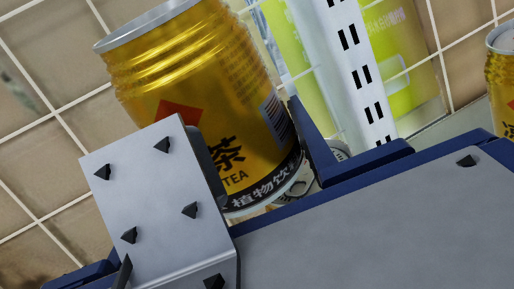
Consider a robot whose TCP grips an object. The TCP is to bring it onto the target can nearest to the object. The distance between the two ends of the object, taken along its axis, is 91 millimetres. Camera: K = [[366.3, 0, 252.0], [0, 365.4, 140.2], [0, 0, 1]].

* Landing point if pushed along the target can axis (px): [263, 199]
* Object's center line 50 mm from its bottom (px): [202, 94]
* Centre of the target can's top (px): [303, 168]
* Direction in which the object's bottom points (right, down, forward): [0.43, 0.78, 0.46]
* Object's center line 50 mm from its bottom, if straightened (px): [202, 92]
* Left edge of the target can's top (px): [257, 191]
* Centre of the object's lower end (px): [248, 172]

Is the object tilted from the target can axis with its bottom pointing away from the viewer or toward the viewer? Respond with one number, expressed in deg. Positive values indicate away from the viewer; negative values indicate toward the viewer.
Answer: 2

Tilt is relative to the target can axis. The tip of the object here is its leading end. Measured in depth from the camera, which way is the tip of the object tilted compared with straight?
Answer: Away from the camera

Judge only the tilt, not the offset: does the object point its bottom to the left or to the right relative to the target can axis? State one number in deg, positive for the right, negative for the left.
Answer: 1

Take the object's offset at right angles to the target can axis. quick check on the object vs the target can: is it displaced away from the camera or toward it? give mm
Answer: toward the camera, 9.6 mm
